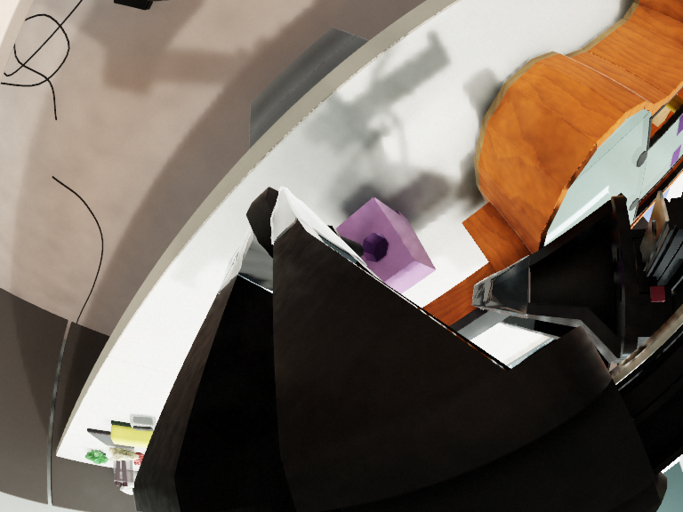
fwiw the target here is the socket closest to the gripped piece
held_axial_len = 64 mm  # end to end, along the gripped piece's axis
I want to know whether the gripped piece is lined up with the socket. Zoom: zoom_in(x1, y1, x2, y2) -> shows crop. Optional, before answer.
zoom_in(320, 210, 420, 310)
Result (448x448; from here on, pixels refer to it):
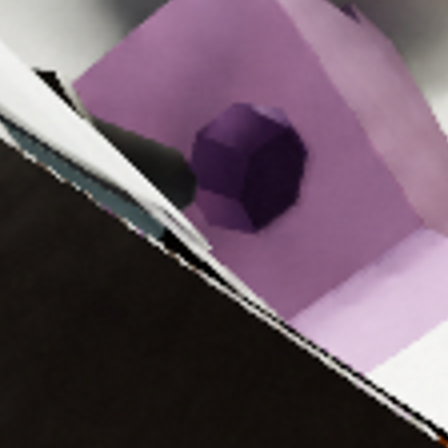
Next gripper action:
Swing the gripped piece's tail end 6° farther from the camera, pivoting on its leading end. Move the gripped piece 4.3 mm up in the image and 5.4 mm closer to the camera. Then slide it straight in.
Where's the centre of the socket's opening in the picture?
(245, 167)
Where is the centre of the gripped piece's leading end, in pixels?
(175, 189)
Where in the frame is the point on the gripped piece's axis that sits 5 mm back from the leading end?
(154, 182)
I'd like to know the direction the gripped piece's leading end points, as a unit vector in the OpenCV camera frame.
[0.45, 0.12, 0.89]
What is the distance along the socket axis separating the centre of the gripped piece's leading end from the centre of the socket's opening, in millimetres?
2.1 mm
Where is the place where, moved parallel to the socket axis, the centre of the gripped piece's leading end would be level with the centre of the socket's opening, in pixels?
(185, 192)
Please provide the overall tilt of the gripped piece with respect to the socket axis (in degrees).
6°
